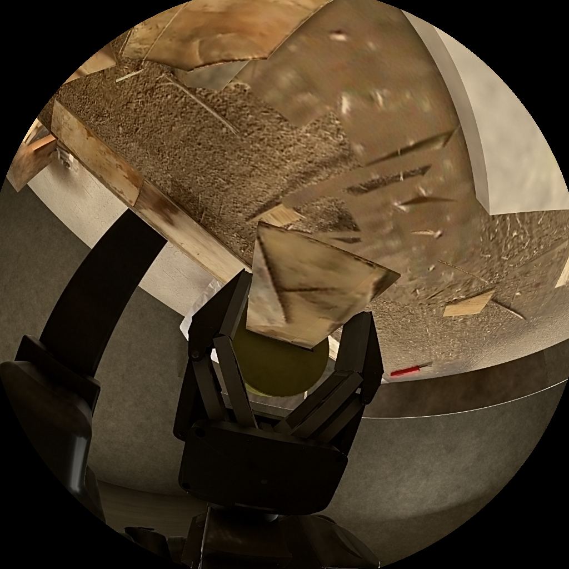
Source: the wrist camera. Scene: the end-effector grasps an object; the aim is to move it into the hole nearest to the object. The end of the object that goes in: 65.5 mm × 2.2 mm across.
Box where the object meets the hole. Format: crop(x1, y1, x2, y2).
crop(190, 210, 410, 430)
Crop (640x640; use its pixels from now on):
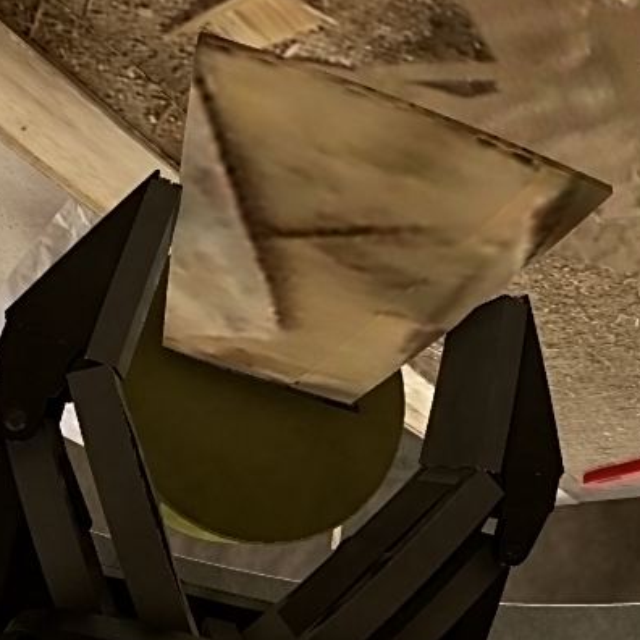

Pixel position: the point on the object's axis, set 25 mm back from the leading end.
(283, 338)

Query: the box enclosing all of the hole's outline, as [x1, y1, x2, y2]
[173, 342, 359, 413]

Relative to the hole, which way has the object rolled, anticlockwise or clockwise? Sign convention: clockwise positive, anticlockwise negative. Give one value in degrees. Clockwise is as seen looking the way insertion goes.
2

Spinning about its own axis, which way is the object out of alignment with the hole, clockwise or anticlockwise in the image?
It's out clockwise.

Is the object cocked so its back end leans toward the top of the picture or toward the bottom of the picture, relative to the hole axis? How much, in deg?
11° up

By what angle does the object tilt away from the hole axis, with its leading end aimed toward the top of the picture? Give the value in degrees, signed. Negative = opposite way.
-11

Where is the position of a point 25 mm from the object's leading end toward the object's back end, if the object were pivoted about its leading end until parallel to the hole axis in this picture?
(295, 352)

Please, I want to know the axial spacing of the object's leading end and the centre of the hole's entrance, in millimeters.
7.9

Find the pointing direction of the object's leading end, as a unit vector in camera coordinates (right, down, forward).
[-0.28, 0.60, 0.75]

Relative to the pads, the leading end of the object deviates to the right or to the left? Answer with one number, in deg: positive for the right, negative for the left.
-1

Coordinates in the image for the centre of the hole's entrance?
(271, 381)

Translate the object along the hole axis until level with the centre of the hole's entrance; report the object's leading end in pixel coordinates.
(249, 380)

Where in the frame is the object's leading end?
(259, 374)

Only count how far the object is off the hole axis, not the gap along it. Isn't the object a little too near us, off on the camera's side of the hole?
Yes

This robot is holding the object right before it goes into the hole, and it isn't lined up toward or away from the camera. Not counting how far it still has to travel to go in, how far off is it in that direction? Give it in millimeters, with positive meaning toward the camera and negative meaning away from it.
+6.7 mm

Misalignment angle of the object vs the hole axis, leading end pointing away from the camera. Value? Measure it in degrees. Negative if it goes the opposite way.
2

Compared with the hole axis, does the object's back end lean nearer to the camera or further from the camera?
nearer

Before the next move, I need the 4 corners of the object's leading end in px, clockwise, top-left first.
(164, 340), (351, 397), (350, 404), (162, 346)

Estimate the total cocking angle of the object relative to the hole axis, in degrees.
11
